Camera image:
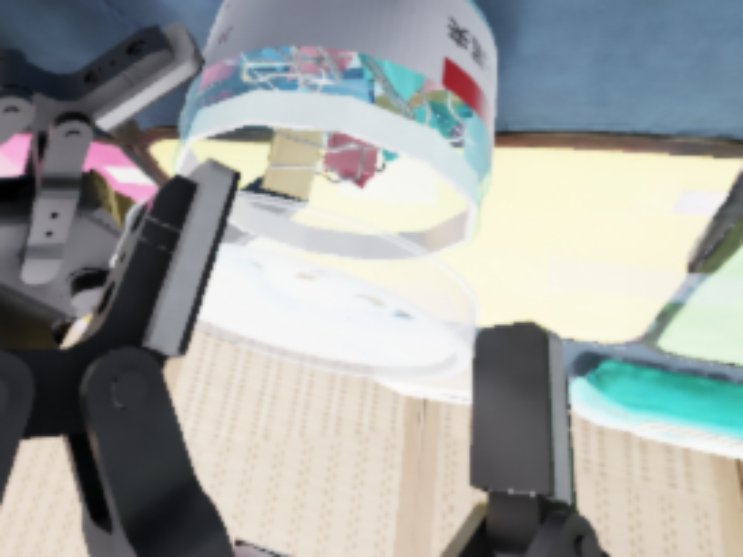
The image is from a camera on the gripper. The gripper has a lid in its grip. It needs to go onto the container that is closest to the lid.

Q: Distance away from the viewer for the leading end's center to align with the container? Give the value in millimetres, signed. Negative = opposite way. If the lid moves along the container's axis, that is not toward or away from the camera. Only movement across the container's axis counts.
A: 1

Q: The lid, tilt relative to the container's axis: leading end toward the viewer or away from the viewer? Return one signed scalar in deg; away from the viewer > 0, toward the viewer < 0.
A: 2

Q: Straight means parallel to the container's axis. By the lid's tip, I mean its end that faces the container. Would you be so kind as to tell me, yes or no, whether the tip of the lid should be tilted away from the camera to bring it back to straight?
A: No

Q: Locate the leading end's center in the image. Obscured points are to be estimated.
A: x=292, y=277

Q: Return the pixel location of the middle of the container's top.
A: x=320, y=205

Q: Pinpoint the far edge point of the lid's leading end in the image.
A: x=284, y=320

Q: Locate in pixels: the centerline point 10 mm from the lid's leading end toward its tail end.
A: x=284, y=310

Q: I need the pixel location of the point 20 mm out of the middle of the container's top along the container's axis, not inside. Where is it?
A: x=307, y=265

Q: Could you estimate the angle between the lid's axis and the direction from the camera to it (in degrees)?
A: 72

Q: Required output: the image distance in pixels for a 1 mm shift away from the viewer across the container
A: 1.3

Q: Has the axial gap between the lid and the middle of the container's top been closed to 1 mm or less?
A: no

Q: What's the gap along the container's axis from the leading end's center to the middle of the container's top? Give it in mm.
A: 25 mm

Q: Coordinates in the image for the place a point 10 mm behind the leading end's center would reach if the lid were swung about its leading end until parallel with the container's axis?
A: x=285, y=311

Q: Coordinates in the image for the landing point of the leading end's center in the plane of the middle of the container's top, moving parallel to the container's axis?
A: x=309, y=201
